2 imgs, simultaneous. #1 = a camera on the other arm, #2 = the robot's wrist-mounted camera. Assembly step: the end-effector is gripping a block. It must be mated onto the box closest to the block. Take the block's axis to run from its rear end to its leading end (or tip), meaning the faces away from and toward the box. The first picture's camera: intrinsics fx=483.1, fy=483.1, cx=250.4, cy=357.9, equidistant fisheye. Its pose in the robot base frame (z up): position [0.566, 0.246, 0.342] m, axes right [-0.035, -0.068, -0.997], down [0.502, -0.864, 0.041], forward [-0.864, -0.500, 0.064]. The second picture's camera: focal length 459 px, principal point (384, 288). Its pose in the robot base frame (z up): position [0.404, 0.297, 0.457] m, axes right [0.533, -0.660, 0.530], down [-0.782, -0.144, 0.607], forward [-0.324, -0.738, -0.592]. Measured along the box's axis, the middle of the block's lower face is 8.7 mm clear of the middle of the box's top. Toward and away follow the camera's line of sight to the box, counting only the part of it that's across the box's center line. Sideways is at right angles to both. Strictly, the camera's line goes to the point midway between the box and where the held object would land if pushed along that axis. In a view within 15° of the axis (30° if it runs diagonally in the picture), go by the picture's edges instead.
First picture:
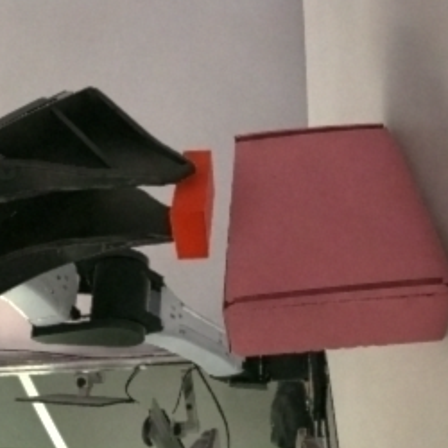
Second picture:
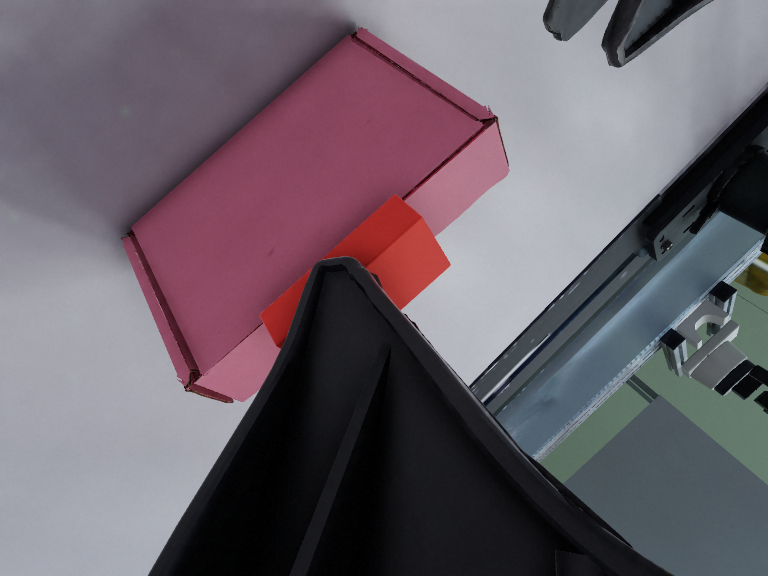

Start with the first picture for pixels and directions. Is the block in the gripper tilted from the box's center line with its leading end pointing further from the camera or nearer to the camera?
Further
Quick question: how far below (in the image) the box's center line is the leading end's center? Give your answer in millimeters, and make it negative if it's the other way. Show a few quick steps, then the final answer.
Leading end at (210, 200), box at (232, 227)
Gap along the axis ≈ 8.7 mm
Pushed straight on, it lands at (229, 199)
Its miss has a component of 28.0 px toward the top of the picture
Scale that way ≈ 2.25 px/mm
Offset = 28.0 / 2.25 = 12.4 mm
Final answer: -12.4
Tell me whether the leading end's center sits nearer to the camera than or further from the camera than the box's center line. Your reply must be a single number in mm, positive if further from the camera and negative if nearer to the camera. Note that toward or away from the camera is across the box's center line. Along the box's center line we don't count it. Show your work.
The first picture: leading end at (210, 200), box at (232, 227)
The second picture: leading end at (348, 275), box at (361, 270)
Let g be the gap along the axis, d the offset away from the first picture's camera, and s the offset downward in the first picture
s ≈ -12.5 mm
In the first picture it looks 9.1 mm out along the axis: 1.0 g - 0.09 d = 9.1
In the second picture it looks -4.2 mm across the axis (right is positive): -0.8 d + 0.6 s = -4.2
Solving: g = 8.7 mm, d = -4.1 mm
Final answer: -4.1
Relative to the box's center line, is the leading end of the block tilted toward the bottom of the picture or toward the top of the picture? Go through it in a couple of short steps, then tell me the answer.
Leading end at (210, 200)
10 mm back along its center line: (187, 201)
If it were straight, that would be at (187, 202)
The difference has a component of 0.9 px toward the top of the picture
At about 2.25 px/mm, that's 0.9 / 2.25 = 0.4 mm
Its rear end leans asin(0.4 / 10) = 2° that way, so its leading end points toward the bottom of the picture
Final answer: Down
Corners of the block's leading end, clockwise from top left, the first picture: (211, 149), (214, 192), (208, 259), (203, 211)
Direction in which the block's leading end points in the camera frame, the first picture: [1.00, -0.01, -0.01]
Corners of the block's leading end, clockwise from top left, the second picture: (257, 314), (394, 192), (426, 242), (307, 348)
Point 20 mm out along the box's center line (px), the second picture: (395, 308)
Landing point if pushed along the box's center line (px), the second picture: (334, 259)
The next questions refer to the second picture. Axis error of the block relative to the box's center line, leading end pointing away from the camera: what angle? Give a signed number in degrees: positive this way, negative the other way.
3
